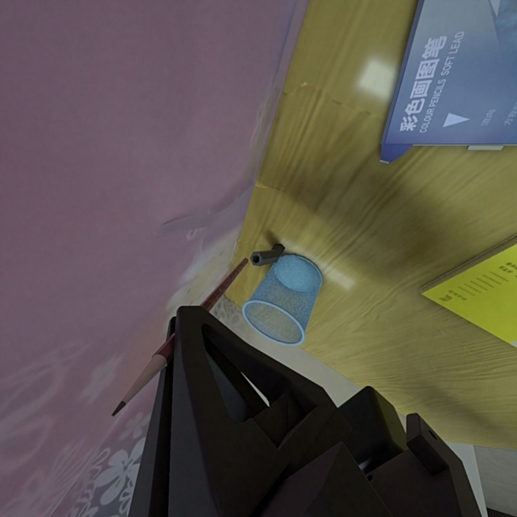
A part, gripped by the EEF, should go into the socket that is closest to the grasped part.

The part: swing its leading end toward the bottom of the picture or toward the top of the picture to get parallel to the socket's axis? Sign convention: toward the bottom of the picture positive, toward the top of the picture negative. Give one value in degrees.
12
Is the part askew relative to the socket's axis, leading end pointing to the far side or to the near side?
Far side
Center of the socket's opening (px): (256, 259)
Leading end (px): (245, 260)
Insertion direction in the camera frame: [0.59, -0.10, 0.80]
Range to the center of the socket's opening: 25.7 cm
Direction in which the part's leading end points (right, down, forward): [0.15, -0.24, 0.96]
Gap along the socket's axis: 23.9 mm
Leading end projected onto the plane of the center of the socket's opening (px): (257, 258)
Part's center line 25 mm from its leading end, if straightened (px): (231, 262)
